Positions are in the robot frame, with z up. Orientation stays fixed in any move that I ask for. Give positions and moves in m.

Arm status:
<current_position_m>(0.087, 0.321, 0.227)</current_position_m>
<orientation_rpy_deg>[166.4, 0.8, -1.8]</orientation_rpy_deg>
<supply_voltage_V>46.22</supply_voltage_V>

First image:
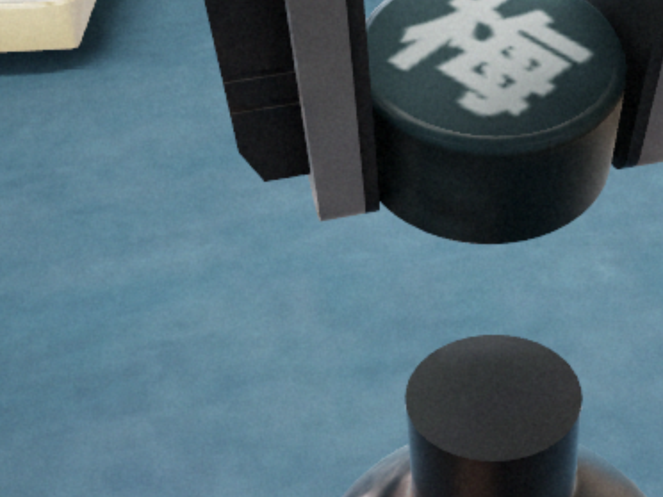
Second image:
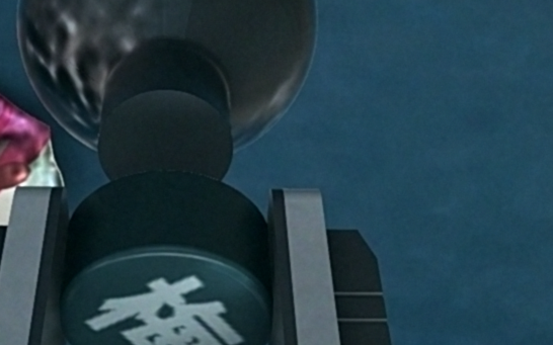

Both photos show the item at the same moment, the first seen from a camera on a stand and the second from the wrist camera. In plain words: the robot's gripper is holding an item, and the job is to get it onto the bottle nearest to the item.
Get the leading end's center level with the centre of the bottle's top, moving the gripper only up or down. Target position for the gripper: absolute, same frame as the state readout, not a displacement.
(0.087, 0.321, 0.192)
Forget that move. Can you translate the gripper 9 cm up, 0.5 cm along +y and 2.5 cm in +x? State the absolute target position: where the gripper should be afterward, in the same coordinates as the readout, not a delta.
(0.112, 0.326, 0.317)
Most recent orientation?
[166.4, 0.8, -1.8]
